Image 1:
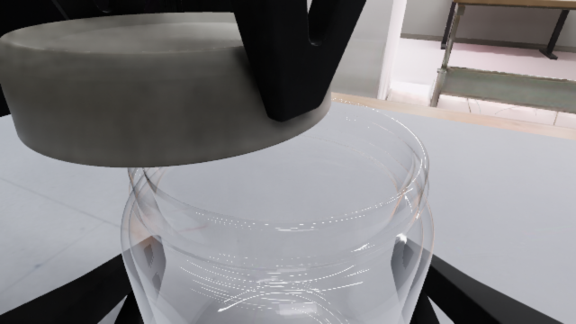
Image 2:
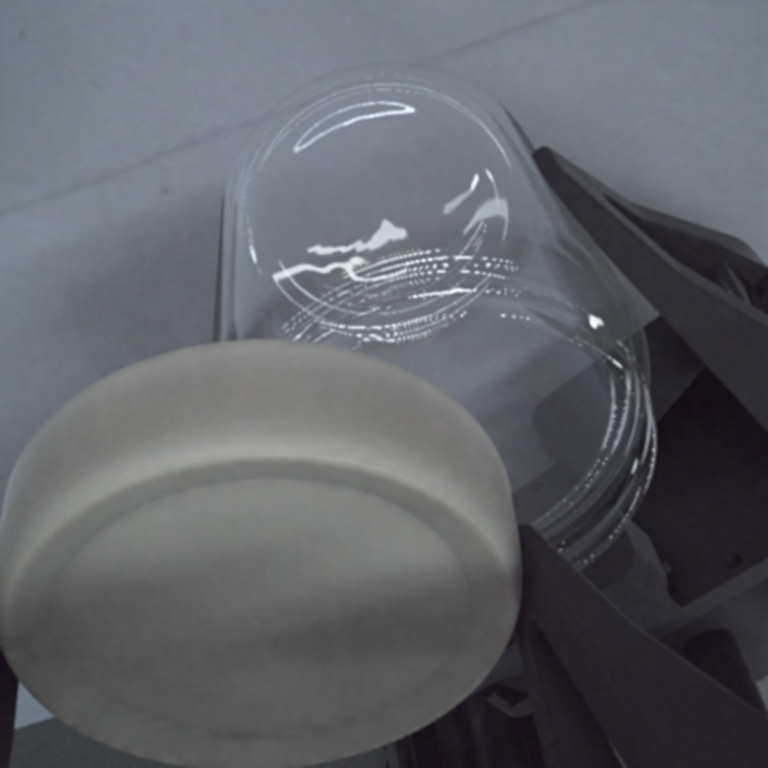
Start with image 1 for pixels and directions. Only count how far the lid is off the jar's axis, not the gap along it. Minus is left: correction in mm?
23.9 mm

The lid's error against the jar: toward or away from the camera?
Away

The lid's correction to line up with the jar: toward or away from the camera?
Toward
